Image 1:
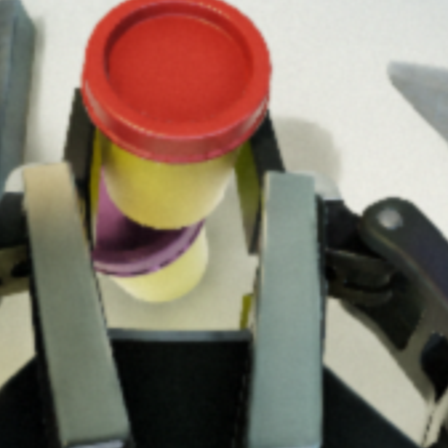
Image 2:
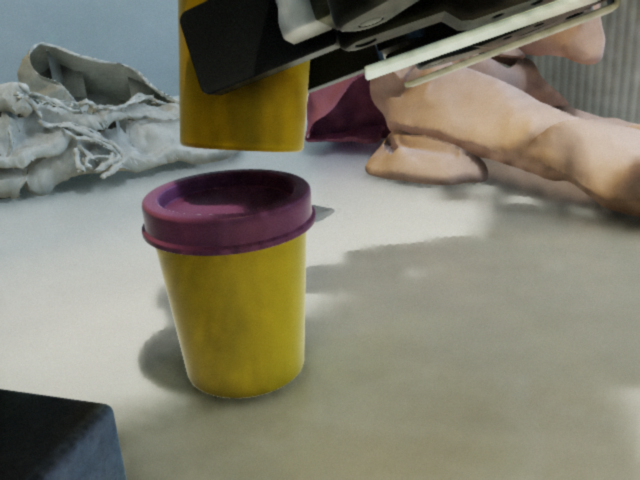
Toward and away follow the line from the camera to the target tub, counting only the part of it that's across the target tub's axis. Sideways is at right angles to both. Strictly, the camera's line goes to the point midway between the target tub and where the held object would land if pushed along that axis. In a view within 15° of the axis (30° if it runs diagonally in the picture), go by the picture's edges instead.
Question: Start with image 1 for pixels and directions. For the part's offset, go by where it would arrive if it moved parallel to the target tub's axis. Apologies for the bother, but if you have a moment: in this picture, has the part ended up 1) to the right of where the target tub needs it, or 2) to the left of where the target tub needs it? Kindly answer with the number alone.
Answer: 1
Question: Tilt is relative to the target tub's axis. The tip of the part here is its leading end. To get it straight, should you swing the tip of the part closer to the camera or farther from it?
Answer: closer
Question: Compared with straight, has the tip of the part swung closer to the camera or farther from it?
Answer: farther
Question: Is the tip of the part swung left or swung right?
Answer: It's swung left.
